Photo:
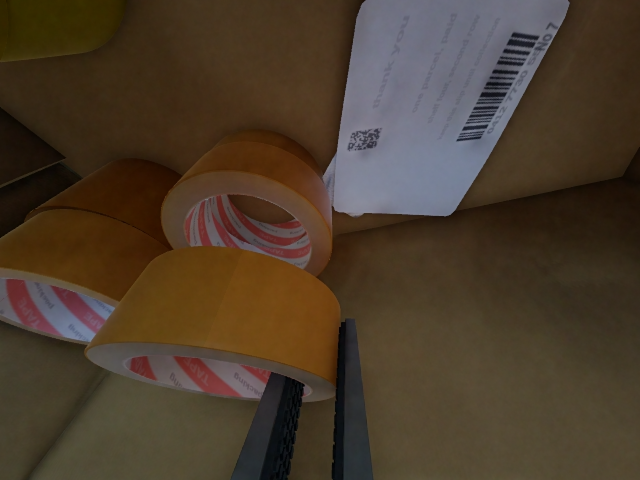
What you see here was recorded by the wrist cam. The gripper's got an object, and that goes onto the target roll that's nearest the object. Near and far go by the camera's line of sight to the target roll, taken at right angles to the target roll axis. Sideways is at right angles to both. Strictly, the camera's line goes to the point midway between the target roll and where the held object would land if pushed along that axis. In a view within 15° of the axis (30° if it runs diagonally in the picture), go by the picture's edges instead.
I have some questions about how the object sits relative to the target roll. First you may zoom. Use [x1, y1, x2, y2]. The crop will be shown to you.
[100, 140, 420, 460]
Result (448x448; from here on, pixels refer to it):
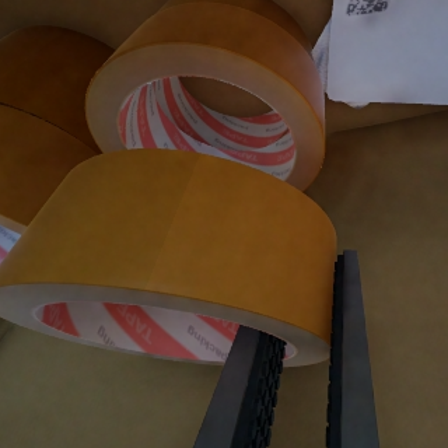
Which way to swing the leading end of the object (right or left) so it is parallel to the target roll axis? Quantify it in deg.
left, 1 deg
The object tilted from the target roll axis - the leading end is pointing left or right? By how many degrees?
right, 1 deg
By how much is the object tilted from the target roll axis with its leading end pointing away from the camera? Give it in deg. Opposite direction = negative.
-4
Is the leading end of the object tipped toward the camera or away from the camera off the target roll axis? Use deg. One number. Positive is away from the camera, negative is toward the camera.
-4
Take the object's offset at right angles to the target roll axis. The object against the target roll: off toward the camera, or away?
away
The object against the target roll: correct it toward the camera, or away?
toward the camera
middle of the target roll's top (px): [210, 149]
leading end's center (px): [207, 233]
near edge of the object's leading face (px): [235, 160]
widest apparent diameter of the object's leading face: 278 px
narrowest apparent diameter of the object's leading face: 121 px
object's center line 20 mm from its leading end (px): [190, 287]
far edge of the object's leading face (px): [192, 274]
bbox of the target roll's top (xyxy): [84, 41, 325, 212]
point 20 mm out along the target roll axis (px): [198, 185]
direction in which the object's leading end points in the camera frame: [0.07, -0.73, 0.68]
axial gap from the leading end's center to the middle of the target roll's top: 35 mm
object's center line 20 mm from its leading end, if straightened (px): [192, 286]
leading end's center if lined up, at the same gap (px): [186, 217]
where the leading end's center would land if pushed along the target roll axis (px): [226, 166]
